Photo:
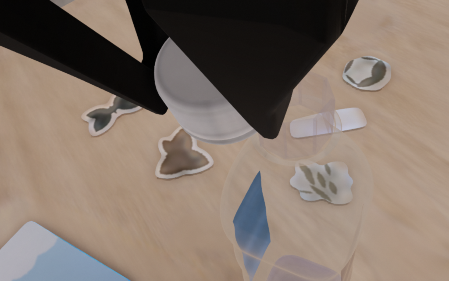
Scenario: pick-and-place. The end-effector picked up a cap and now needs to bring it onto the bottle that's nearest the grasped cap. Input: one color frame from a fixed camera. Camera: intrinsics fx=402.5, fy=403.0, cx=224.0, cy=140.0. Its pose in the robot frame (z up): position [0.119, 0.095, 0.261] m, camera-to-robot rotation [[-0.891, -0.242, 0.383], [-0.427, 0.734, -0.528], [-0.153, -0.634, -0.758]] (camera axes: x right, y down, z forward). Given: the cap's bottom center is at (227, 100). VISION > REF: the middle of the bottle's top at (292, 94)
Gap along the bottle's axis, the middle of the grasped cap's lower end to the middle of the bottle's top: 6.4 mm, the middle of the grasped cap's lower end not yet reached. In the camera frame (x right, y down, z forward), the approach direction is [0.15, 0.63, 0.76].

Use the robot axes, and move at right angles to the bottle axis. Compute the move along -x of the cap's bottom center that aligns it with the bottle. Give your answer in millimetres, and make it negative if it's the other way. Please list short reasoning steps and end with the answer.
Move right ≈ 20.4 mm, along [-0.89, -0.45, 0.00]
Move farther from the camera ≈ 5.5 mm, along [0.45, -0.89, 0.00]
x: 20.4 × -0.89 + 5.5 × 0.45 = -15.7 mm
Final answer: 15.7
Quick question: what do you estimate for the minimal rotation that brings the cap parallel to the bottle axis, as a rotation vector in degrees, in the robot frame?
[14, 2, 0]
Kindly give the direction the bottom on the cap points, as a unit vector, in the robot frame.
[0.03, -0.24, -0.97]
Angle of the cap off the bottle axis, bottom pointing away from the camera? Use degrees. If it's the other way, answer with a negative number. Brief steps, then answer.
If it were straight, the cap would be seen about 46° from end-on
It's seen about 34° from end-on
Its top leans 46 - 34 = 12° closer to the camera, so its bottom points farther from the camera
Final answer: 12
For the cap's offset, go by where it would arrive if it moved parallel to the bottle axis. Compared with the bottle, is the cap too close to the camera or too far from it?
Too close
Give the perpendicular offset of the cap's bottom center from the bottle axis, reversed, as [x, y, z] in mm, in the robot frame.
[-15.7, -14.2, 0.0]
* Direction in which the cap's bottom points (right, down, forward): [0.23, 0.43, 0.87]
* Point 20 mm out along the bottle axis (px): (290, 44)
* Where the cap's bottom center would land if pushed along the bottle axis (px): (230, 115)
